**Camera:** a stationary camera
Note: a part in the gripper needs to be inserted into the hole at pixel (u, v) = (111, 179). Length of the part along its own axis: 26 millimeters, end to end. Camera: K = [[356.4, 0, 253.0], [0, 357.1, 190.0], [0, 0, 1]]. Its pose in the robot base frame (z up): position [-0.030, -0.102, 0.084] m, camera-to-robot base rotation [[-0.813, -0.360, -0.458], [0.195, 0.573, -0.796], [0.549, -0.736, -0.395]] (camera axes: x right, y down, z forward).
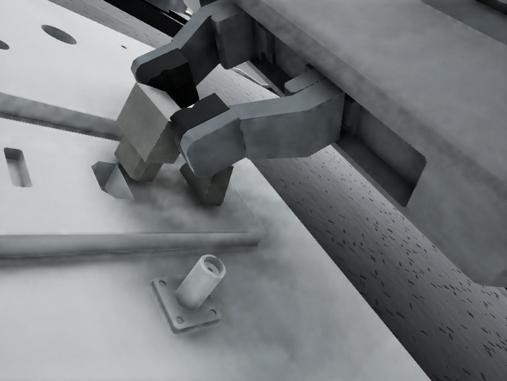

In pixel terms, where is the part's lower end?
(131, 166)
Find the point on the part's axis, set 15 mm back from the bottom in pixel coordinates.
(150, 132)
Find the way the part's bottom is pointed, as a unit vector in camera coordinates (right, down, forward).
[-0.56, 0.73, 0.39]
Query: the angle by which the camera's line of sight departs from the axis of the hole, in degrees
57°
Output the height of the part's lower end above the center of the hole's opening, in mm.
2.8 mm
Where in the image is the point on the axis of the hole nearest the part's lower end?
(114, 172)
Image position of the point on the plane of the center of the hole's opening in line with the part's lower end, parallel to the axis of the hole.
(128, 171)
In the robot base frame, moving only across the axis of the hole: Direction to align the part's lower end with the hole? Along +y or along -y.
+y
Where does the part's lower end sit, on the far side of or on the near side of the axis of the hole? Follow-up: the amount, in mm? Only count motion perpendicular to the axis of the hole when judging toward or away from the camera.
far side, 9.0 mm
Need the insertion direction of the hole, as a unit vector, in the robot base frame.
[0.00, 0.00, -1.00]
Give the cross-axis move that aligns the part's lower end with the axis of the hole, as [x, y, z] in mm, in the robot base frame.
[5.2, 8.3, 0.0]
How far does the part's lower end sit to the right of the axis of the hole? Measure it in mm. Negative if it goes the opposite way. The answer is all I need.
+3.9
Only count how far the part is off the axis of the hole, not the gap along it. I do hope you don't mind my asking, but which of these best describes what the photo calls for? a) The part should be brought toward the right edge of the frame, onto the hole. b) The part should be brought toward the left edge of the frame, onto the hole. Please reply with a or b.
b
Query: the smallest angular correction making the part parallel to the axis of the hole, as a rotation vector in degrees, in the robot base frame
[0, 1, 0]
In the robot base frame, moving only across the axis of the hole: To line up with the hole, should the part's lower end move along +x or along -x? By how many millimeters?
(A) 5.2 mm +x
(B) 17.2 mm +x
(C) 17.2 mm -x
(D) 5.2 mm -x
A
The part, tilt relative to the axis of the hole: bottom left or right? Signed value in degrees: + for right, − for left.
-1
